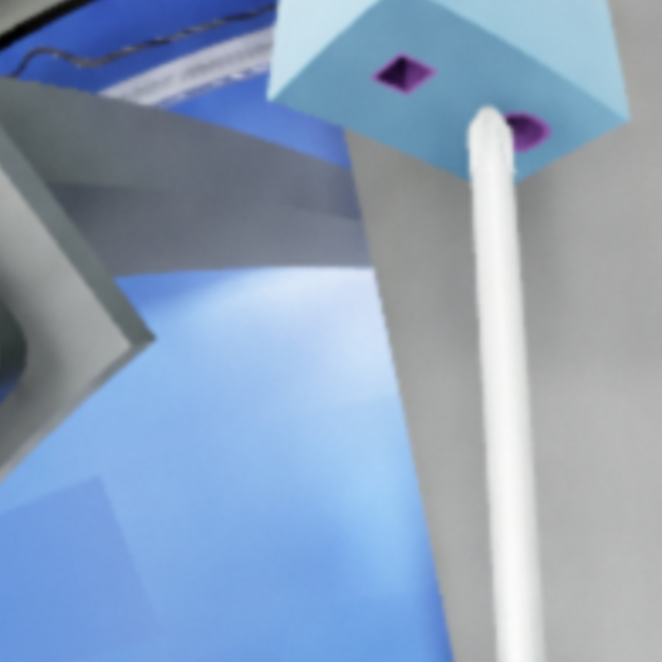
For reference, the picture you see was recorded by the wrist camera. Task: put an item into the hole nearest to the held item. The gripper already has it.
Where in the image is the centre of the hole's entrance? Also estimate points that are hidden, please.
(517, 132)

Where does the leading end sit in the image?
(488, 110)

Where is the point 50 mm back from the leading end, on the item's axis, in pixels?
(511, 485)

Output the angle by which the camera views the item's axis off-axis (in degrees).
45 deg

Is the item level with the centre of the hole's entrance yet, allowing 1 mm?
yes

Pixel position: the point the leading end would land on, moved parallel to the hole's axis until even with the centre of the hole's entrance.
(488, 109)

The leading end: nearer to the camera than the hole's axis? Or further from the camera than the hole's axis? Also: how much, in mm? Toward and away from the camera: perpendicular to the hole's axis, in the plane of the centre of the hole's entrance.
nearer, 4.7 mm

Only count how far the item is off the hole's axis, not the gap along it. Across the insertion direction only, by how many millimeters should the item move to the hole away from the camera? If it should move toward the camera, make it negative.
+4.7 mm

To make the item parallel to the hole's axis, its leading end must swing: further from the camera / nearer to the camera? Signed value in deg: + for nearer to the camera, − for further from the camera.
-1

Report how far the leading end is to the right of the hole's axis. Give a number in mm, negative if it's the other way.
-2.9

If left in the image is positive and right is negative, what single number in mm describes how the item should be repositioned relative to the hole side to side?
-2.9 mm
